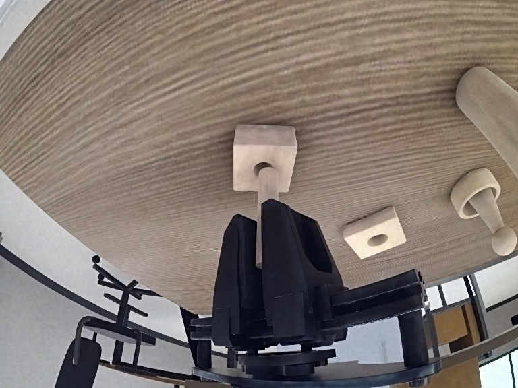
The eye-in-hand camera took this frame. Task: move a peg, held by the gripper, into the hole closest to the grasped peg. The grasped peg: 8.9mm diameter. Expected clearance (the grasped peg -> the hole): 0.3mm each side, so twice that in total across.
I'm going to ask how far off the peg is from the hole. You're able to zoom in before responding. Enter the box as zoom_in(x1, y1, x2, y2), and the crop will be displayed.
zoom_in(230, 130, 330, 230)
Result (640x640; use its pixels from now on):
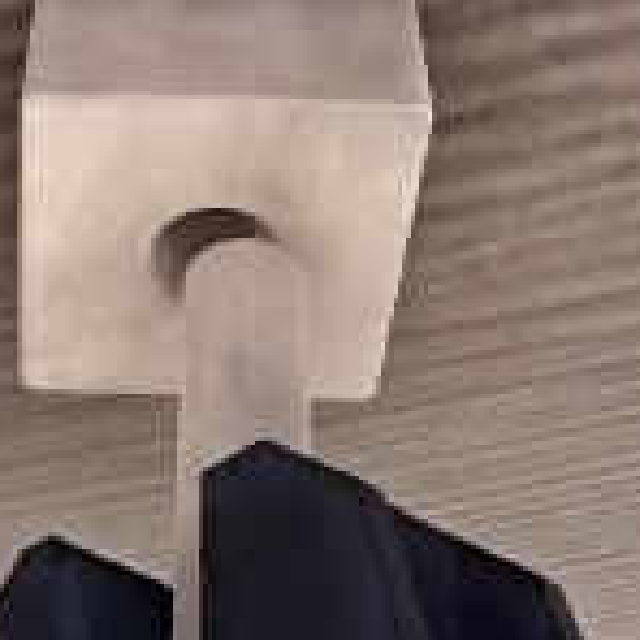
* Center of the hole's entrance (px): x=216, y=261
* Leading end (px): x=245, y=274
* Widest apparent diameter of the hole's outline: 131 px
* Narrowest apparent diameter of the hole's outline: 96 px
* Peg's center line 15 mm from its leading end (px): x=244, y=439
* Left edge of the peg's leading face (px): x=184, y=274
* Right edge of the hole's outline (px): x=282, y=260
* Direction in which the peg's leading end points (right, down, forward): [0.03, -0.79, 0.61]
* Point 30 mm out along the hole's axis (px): x=216, y=592
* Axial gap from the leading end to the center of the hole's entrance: 2 mm
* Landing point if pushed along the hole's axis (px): x=245, y=259

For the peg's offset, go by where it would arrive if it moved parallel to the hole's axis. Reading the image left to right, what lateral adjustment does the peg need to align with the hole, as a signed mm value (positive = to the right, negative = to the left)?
-2 mm

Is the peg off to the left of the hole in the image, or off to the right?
It's off to the right.

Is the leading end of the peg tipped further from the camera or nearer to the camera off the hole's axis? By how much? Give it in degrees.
Nearer, 4°

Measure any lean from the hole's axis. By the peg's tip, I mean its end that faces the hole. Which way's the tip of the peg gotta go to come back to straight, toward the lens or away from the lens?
Away

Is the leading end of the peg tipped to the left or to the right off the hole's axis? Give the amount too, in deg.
Right, 1°

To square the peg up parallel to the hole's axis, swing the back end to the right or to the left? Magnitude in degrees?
Right, 1°
